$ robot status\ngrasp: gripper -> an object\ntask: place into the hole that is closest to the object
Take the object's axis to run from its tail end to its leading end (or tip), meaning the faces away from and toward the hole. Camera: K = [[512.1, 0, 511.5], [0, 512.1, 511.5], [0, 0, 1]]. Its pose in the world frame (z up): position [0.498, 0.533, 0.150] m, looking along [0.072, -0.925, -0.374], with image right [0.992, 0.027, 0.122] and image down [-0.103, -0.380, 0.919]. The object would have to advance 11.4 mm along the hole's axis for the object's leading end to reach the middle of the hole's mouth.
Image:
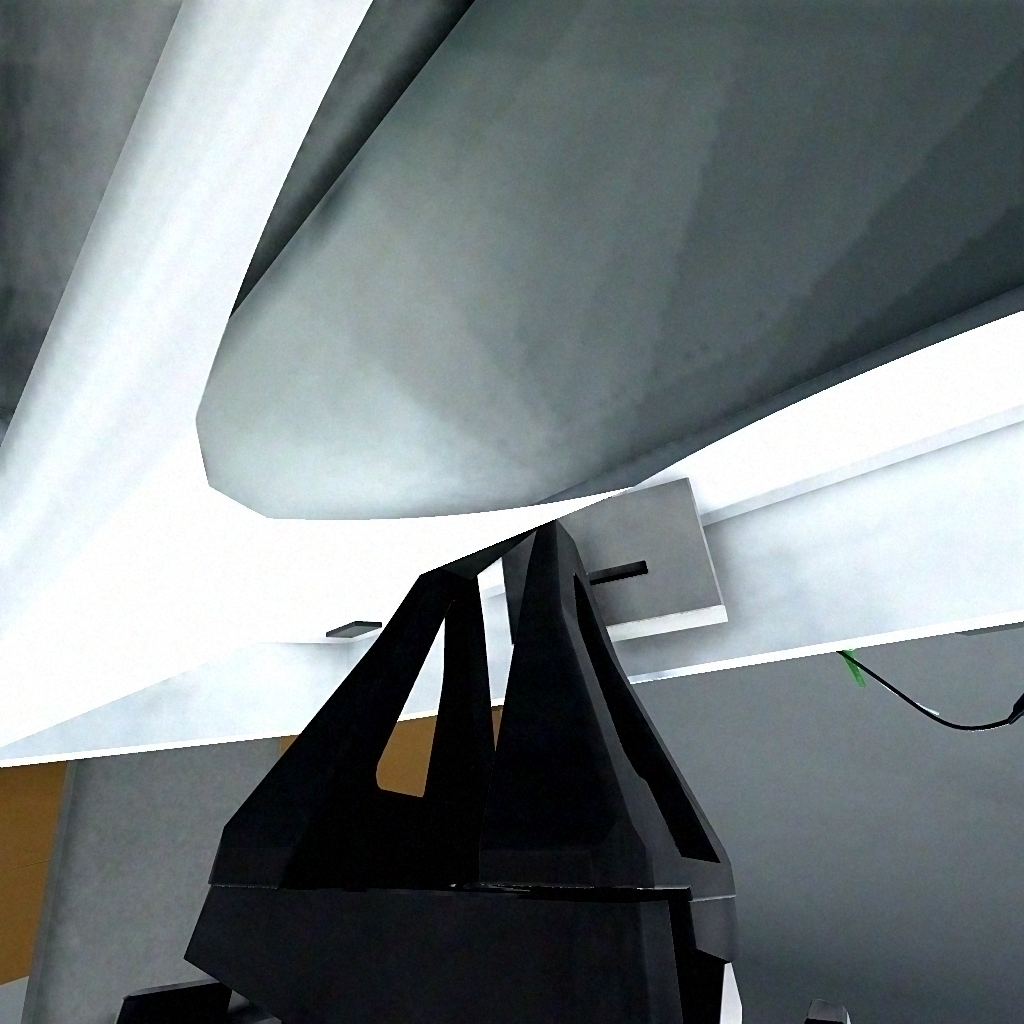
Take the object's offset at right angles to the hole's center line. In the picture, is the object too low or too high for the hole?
It's too high in the picture.
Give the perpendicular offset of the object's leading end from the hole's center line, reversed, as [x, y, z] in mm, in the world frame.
[16.7, 7.8, 10.6]
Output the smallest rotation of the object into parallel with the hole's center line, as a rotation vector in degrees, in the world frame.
[2, 1, -3]
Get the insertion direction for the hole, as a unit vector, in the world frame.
[0.42, -0.91, 0.00]
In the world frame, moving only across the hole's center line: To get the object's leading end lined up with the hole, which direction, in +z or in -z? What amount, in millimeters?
+z, 10.6 mm
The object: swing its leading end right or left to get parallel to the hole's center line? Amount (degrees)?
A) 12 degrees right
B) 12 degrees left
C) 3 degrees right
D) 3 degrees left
D
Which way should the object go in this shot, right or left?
It should go right.
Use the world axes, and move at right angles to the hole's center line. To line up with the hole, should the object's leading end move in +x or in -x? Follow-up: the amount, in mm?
+x, 16.7 mm
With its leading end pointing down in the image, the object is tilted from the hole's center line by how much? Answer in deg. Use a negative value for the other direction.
2
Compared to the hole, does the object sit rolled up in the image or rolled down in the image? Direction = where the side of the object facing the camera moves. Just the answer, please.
up
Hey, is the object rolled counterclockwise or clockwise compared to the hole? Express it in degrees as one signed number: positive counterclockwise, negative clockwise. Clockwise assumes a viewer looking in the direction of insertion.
23
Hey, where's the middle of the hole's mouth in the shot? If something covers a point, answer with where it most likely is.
(593, 578)
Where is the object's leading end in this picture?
(508, 546)
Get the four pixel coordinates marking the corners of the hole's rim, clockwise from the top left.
(541, 583), (645, 560), (648, 573), (543, 595)
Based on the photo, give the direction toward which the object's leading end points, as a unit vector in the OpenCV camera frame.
[0.45, 0.32, 0.84]
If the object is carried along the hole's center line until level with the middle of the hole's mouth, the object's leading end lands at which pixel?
(524, 556)
